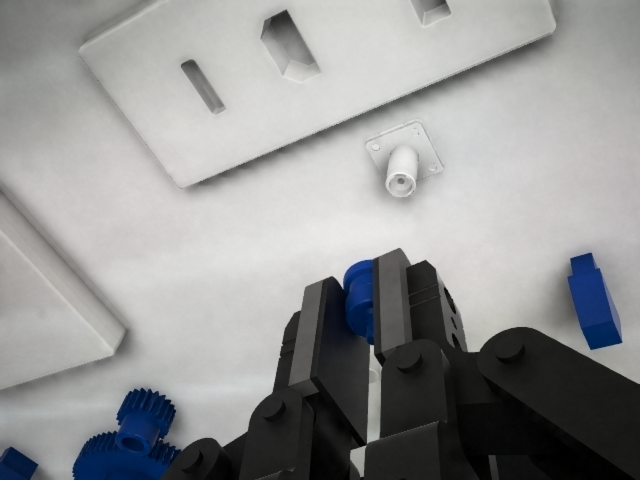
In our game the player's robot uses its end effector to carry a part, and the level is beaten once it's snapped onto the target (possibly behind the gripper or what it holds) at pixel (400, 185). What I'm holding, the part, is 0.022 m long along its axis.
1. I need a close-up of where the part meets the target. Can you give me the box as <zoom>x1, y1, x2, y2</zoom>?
<zoom>280, 100, 510, 330</zoom>
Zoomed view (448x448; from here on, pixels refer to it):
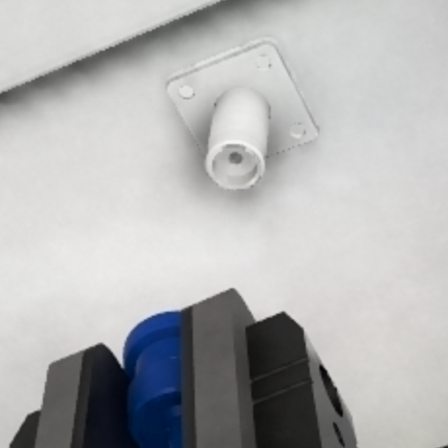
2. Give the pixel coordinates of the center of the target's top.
(234,166)
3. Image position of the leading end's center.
(177,350)
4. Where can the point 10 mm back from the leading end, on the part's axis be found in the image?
(180,402)
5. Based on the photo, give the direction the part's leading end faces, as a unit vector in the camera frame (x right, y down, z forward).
[0.02, -0.60, 0.80]
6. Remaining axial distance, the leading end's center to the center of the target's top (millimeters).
26.0 mm
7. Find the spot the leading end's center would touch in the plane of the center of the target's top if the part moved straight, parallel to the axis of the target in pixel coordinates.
(196,234)
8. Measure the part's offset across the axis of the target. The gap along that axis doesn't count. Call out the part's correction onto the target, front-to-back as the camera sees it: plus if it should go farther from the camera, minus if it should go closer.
-12.5 mm
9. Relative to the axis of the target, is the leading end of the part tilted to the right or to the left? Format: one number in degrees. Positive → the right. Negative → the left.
-8
